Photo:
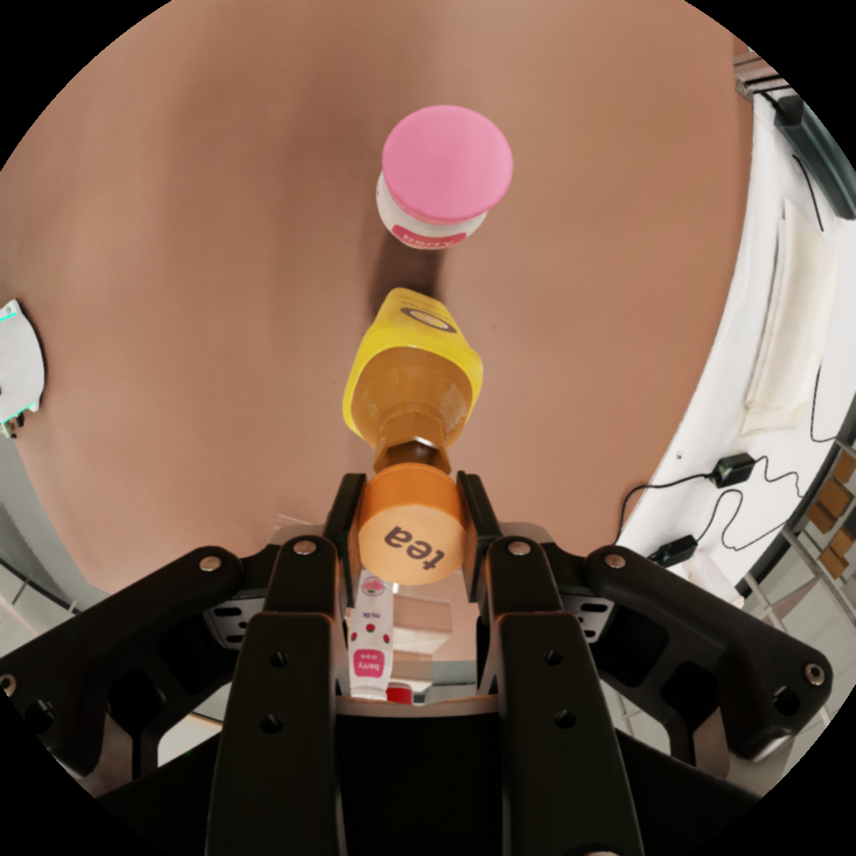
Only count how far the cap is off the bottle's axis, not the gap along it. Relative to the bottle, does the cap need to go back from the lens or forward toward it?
Forward toward the lens, 5.8 mm.

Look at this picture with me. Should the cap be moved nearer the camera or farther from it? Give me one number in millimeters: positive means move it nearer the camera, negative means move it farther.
+5.8 mm

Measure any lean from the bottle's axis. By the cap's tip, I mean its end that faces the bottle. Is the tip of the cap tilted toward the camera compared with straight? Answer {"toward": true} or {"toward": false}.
{"toward": false}

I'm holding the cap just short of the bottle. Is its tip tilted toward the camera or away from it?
Away from the camera.
